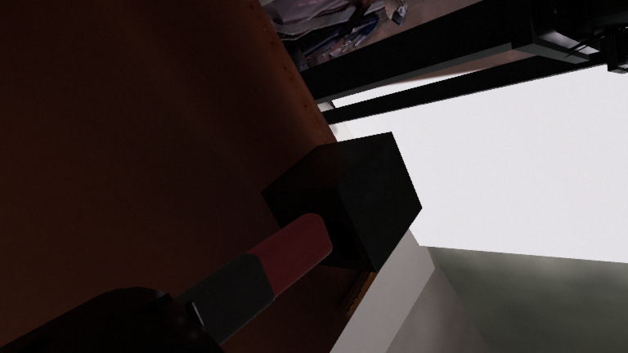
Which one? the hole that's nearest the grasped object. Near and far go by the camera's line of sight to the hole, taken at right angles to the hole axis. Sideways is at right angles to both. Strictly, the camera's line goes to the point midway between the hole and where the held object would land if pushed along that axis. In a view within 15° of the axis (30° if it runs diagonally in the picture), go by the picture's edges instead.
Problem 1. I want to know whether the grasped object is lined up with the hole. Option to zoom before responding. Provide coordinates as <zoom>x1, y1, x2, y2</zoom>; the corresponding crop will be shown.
<zoom>200, 113, 440, 353</zoom>
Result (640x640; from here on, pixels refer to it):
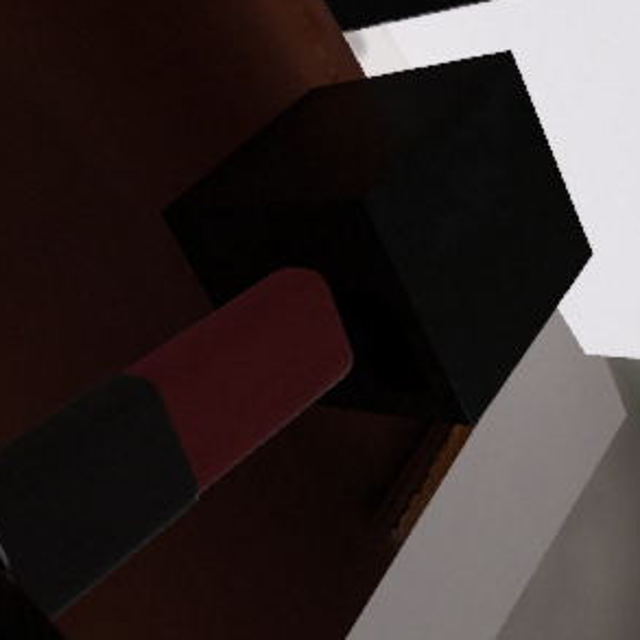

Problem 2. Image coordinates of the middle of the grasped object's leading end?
(324, 312)

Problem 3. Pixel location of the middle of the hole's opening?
(382, 343)

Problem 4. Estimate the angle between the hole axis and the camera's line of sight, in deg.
56°

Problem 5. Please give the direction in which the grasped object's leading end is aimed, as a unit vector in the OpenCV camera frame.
[0.67, -0.41, 0.62]

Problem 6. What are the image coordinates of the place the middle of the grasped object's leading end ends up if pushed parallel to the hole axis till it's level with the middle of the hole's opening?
(342, 293)

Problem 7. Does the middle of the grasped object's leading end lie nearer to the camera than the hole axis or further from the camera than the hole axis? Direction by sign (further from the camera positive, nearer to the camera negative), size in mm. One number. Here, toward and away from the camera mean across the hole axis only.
-3

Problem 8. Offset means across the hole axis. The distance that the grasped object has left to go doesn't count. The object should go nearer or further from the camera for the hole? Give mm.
Further, 3 mm.

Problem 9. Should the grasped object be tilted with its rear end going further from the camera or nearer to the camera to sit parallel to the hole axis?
further

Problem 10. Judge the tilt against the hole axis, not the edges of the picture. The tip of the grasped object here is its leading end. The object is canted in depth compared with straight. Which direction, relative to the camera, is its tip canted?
Away from the camera

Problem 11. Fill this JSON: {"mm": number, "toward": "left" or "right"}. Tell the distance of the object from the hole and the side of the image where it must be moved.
{"mm": 11, "toward": "right"}

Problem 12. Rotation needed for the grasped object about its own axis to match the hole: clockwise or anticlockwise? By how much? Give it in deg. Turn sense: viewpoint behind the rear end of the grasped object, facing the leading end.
0°

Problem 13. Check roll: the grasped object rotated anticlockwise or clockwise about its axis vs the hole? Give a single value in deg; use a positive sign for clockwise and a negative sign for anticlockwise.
0

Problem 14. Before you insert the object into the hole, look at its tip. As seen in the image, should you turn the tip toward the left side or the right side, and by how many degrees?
The left side, 8 degrees

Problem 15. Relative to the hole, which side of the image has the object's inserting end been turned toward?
Right

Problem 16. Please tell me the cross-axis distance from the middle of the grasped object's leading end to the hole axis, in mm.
11 mm

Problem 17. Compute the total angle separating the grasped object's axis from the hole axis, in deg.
8°
